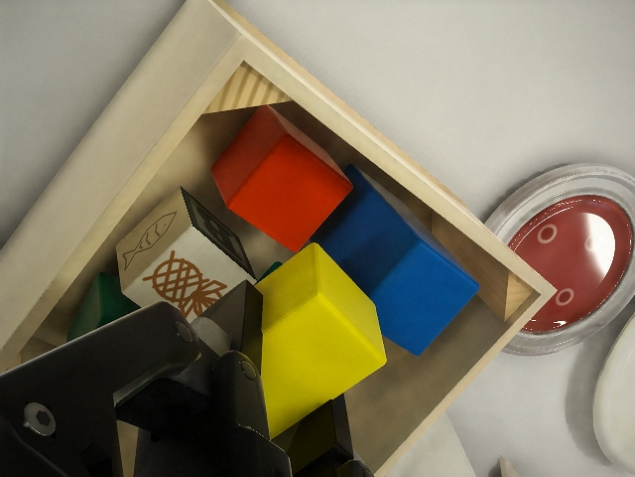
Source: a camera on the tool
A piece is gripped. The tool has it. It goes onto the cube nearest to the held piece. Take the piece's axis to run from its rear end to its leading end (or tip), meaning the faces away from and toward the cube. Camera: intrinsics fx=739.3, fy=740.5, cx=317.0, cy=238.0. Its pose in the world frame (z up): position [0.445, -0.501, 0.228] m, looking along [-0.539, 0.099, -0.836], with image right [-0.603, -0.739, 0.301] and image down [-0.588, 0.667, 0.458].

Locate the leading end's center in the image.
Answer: (266, 332)
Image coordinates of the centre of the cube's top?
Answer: (191, 287)
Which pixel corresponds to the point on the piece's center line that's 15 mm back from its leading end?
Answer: (265, 363)
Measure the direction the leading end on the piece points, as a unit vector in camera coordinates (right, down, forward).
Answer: [-0.06, -0.45, 0.89]
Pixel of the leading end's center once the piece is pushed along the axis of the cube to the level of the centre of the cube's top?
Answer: (248, 290)
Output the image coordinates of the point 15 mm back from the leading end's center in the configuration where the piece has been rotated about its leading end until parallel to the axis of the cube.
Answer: (279, 363)
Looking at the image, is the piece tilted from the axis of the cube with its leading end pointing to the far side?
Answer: yes
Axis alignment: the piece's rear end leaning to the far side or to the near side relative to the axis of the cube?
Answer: near side
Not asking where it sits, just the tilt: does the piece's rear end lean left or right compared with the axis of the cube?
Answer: left
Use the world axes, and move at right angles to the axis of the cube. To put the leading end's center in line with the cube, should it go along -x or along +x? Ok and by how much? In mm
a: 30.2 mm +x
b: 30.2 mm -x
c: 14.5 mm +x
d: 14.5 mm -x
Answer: c
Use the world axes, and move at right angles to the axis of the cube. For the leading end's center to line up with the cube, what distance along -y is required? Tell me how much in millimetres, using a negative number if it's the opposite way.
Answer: -10.9
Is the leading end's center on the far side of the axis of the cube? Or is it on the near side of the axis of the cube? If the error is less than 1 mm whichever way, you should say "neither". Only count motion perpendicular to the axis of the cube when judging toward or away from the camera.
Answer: far side
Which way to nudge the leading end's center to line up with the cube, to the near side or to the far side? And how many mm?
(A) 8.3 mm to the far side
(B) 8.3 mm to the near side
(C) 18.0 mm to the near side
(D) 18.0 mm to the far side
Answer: B
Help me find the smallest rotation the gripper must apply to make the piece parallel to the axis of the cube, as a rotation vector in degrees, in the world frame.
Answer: [10, -11, 0]
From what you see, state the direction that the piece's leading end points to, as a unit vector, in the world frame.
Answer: [-0.19, -0.17, -0.97]
